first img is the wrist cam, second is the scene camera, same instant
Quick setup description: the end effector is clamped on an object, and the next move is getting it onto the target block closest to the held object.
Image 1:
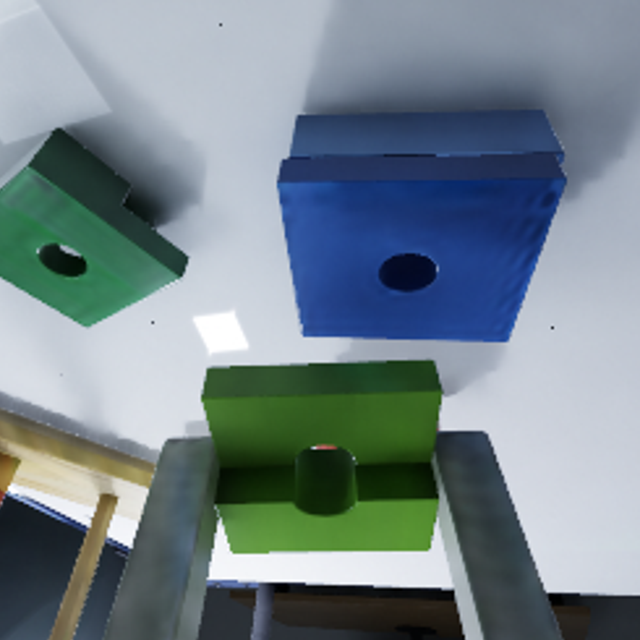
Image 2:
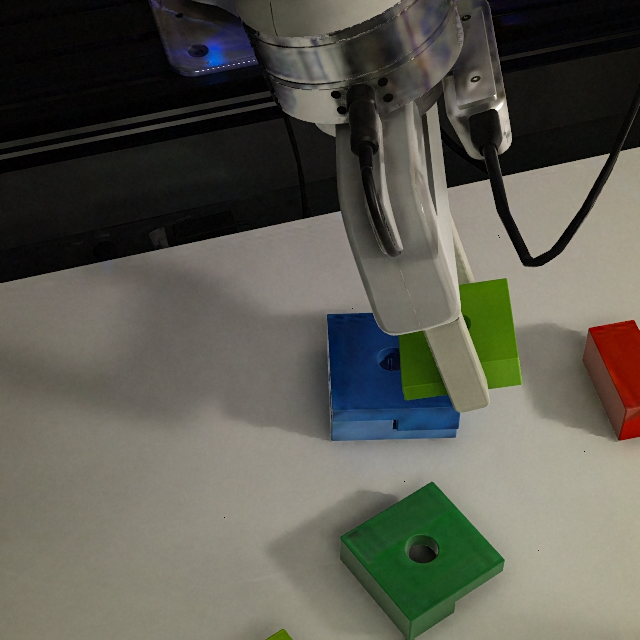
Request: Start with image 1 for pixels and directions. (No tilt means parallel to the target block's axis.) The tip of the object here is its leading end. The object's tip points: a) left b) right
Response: a
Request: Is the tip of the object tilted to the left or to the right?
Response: The tip is tilted to the left.
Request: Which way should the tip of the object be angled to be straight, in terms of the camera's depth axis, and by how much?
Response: Toward the camera, 10°
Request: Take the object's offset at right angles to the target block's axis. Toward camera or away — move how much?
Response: 32.0 mm toward the camera.
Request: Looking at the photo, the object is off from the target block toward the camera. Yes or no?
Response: No
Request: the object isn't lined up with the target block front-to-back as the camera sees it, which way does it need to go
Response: forward, toward the camera
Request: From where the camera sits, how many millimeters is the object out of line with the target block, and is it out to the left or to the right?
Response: 24.4 mm, to the left
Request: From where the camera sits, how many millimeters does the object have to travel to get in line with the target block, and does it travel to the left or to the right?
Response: 24.4 mm, to the right
